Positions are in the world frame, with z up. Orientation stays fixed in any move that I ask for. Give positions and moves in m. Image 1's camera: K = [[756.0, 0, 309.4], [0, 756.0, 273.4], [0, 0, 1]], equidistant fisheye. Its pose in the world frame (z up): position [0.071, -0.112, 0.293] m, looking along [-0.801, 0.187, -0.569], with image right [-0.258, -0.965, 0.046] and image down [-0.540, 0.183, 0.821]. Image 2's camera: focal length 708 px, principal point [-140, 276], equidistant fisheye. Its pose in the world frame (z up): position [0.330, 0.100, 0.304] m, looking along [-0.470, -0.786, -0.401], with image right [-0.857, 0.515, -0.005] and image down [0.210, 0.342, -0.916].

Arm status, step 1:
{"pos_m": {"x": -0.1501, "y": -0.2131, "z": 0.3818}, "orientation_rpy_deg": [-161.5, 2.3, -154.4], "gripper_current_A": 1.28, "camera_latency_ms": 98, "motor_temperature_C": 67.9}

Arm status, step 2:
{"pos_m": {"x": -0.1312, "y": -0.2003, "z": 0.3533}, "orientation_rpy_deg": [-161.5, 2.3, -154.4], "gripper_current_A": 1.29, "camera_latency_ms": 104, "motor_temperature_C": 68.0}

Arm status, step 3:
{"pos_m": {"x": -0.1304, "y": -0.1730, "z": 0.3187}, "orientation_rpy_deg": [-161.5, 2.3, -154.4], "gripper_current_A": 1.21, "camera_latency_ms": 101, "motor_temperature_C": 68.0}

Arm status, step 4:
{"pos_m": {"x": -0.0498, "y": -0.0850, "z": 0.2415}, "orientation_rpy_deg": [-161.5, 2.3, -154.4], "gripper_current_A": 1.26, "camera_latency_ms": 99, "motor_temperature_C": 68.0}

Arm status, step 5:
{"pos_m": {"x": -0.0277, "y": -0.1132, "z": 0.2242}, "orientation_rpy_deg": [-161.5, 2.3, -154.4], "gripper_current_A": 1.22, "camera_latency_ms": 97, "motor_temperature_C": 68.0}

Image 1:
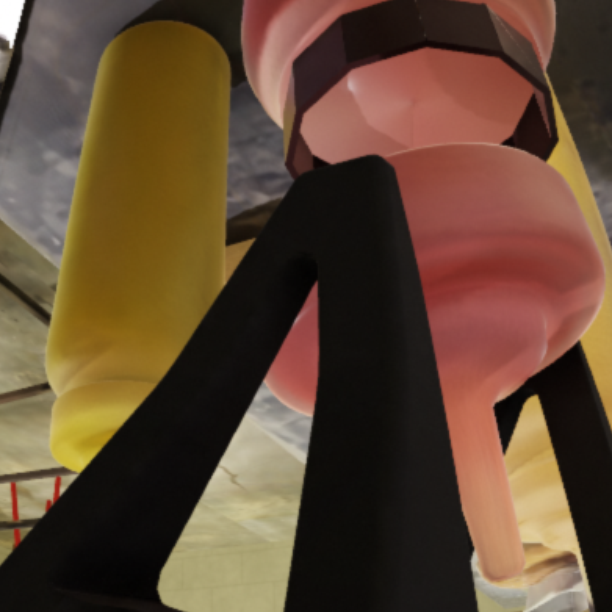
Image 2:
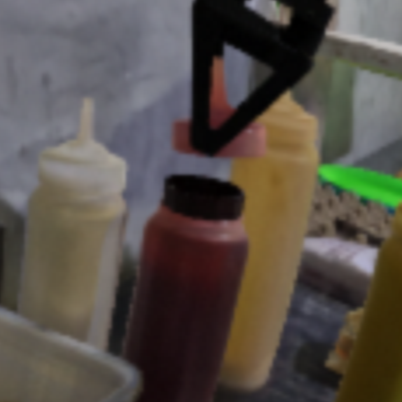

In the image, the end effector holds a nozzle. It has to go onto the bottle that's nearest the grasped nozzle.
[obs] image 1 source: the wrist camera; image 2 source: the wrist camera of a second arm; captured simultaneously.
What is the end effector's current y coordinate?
-0.1132
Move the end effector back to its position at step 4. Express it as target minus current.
{"x": -0.0221, "y": 0.0282, "z": 0.0173}
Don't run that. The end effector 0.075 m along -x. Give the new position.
{"x": -0.1027, "y": -0.1132, "z": 0.2242}
